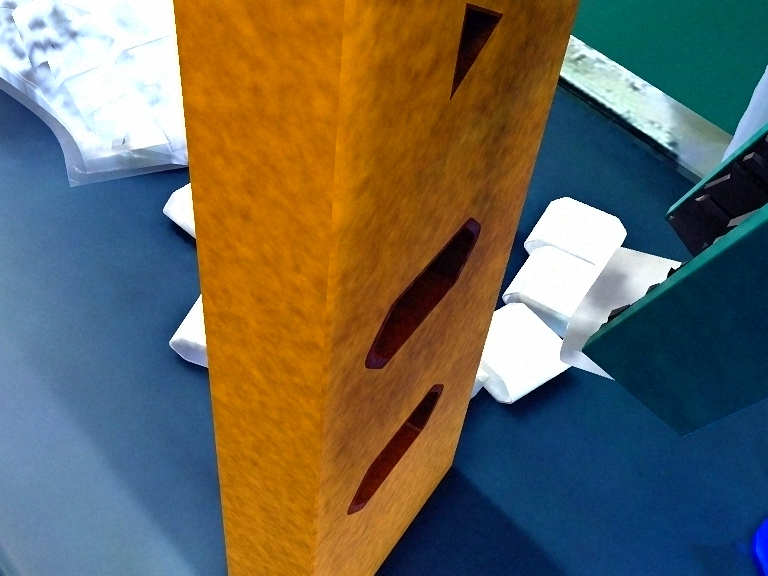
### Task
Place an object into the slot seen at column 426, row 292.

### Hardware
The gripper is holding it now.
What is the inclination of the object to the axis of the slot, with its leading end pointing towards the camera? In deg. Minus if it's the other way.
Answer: -10

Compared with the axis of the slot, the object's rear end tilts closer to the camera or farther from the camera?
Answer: Closer

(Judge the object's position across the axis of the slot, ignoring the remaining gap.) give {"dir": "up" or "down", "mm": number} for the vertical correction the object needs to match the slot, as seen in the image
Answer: {"dir": "down", "mm": 13.9}

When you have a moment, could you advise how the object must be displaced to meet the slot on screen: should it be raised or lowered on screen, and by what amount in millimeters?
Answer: Lowered, 13.9 mm

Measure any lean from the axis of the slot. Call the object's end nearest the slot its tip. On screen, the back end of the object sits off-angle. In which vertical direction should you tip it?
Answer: Down

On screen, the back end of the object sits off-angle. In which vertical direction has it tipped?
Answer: Up

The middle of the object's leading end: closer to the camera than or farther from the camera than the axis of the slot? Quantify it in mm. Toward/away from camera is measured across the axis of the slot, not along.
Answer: 16.8 mm farther

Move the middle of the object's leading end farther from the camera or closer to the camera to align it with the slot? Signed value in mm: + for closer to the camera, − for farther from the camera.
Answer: +16.8

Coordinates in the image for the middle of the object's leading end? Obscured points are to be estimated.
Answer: (593,303)

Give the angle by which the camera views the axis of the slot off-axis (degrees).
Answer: 74

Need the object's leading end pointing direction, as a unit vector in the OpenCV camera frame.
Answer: [-0.83, -0.27, 0.48]

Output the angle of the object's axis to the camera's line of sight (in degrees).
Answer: 74

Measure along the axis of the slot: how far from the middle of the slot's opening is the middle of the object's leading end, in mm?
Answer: 28.5 mm

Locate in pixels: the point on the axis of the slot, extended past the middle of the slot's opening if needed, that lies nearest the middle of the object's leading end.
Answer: (552,359)

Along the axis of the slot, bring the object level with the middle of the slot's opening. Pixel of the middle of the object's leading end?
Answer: (475,243)
